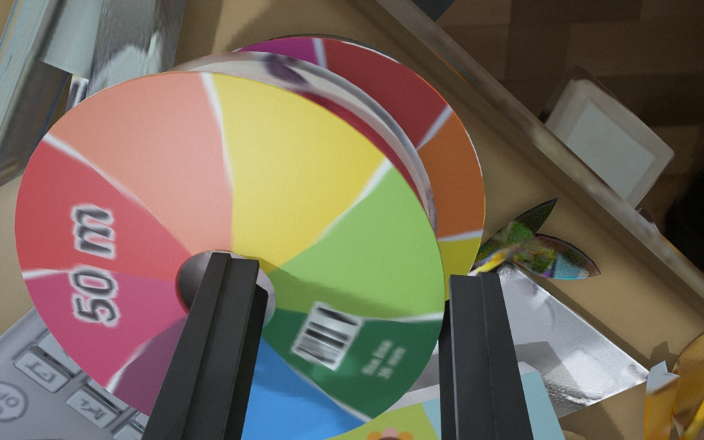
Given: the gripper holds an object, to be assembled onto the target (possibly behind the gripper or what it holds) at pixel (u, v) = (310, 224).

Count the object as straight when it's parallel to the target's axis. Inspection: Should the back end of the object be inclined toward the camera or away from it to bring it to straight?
The back end should be inclined 5° toward the camera.
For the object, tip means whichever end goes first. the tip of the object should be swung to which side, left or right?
left
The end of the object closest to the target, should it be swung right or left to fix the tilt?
It should be swung left.
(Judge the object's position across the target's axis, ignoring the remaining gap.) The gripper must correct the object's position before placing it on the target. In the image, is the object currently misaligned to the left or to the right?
To the left
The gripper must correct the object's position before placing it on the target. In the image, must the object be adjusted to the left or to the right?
To the right
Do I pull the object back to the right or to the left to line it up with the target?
right
